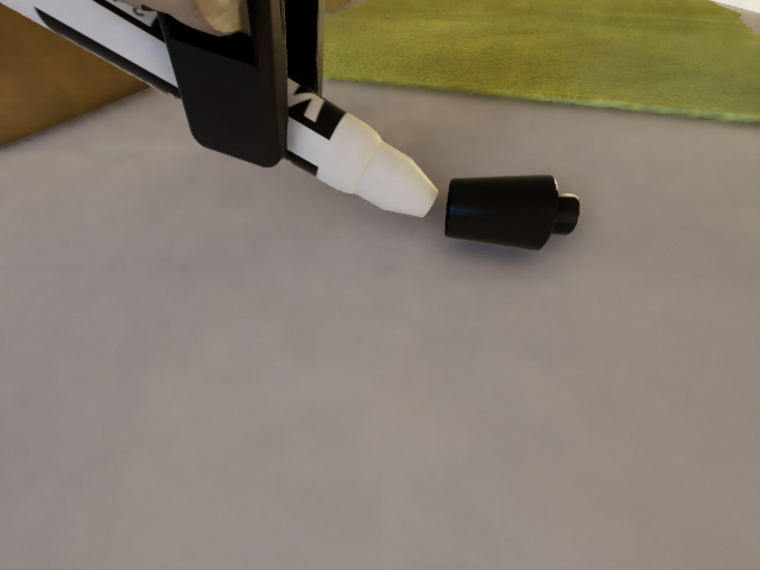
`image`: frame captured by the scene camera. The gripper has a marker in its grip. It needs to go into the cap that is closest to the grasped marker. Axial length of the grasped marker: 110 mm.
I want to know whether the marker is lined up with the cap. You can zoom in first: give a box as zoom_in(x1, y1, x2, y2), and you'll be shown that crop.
zoom_in(280, 70, 490, 280)
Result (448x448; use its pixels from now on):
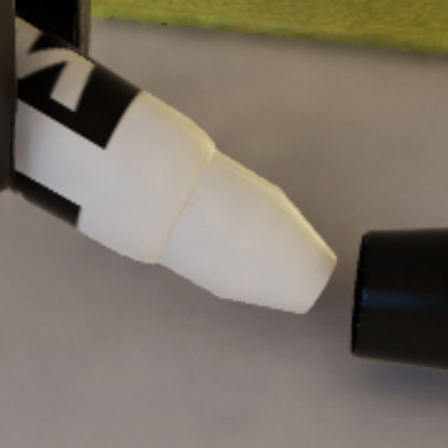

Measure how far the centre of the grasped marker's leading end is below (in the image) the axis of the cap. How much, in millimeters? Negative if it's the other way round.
-0.9

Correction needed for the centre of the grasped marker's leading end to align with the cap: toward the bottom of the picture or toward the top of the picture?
down

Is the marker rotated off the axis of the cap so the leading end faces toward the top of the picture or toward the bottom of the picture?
down

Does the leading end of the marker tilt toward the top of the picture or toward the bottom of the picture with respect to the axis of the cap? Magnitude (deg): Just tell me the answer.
down, 26°

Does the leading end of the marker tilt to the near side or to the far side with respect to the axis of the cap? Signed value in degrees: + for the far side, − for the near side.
11

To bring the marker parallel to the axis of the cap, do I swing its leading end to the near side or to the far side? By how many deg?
near side, 11°
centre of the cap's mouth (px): [360, 295]
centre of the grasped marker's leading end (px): [318, 285]
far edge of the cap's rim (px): [356, 294]
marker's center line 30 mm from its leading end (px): [101, 156]
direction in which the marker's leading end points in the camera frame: [0.87, 0.46, 0.16]
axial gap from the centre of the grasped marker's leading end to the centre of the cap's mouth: 5.1 mm
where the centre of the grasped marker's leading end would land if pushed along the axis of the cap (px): [361, 287]
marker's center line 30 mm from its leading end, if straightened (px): [84, 272]
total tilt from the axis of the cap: 28°
